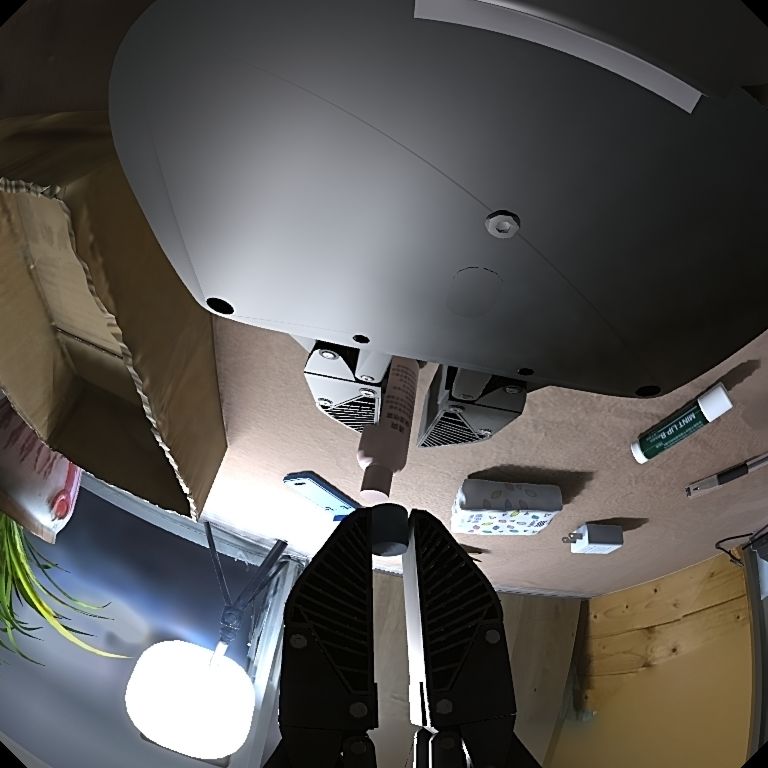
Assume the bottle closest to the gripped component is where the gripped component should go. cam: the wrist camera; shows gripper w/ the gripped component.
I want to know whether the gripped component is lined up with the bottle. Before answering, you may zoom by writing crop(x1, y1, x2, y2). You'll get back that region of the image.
crop(350, 450, 460, 560)
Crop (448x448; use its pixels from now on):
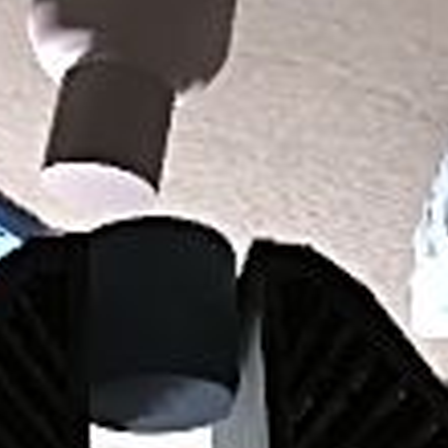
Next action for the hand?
Swing the gripped component's tail end 10° to the left and 9° further from the camera, pivoting on its leading end. Move the gripped component 5.9 mm to the left and 6.3 mm further from the camera. Then guide it straight on.
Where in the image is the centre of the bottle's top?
[98, 189]
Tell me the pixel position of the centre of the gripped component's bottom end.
[151, 254]
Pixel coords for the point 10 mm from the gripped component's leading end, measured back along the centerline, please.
[154, 353]
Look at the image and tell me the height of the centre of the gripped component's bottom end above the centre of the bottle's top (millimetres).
8.1
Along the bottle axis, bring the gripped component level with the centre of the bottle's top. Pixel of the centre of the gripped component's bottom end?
[164, 173]
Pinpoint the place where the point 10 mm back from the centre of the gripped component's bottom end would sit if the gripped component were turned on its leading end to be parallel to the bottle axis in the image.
[133, 357]
